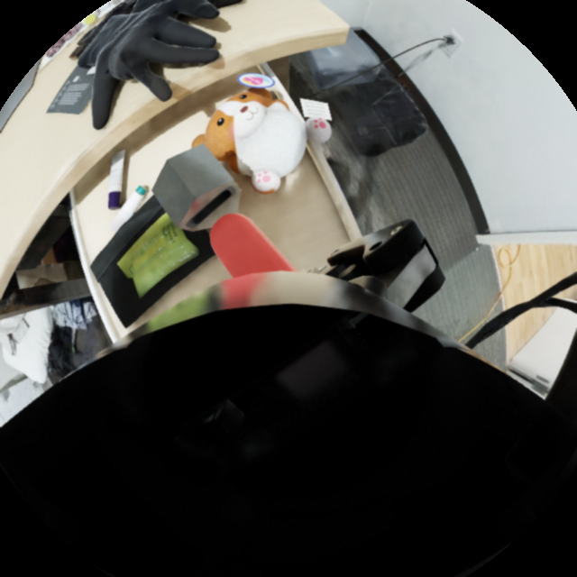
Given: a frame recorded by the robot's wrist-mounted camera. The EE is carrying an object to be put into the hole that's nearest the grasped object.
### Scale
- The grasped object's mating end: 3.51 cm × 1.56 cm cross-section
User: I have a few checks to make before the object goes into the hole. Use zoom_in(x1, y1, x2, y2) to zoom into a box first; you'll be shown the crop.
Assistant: zoom_in(170, 150, 300, 280)
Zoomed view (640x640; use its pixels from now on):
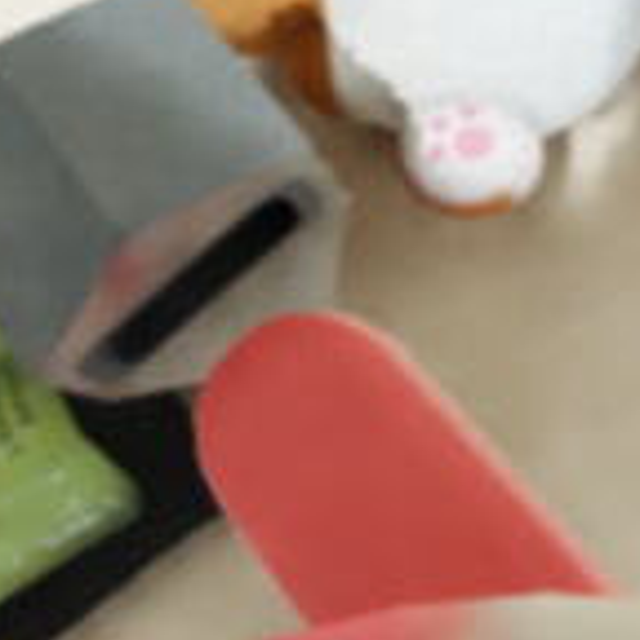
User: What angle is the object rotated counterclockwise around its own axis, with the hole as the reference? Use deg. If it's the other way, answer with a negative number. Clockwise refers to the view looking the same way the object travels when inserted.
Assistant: 15
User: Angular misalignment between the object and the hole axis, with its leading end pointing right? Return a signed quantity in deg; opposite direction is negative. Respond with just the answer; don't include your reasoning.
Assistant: 0
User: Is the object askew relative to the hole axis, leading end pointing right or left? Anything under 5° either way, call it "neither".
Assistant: neither
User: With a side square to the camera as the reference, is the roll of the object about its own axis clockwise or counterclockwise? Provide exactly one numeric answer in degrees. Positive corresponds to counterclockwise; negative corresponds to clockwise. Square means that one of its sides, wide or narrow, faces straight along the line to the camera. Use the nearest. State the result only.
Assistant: 23
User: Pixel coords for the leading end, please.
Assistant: (245, 346)
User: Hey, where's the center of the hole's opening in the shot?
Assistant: (200, 283)
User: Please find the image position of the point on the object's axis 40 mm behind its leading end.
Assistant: (408, 549)
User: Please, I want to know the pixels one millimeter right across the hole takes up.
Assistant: 6.7
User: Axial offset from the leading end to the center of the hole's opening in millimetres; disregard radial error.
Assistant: 11.9 mm
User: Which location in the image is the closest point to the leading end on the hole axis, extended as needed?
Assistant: (245, 340)
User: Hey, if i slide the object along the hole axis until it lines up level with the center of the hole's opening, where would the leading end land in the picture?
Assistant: (201, 289)
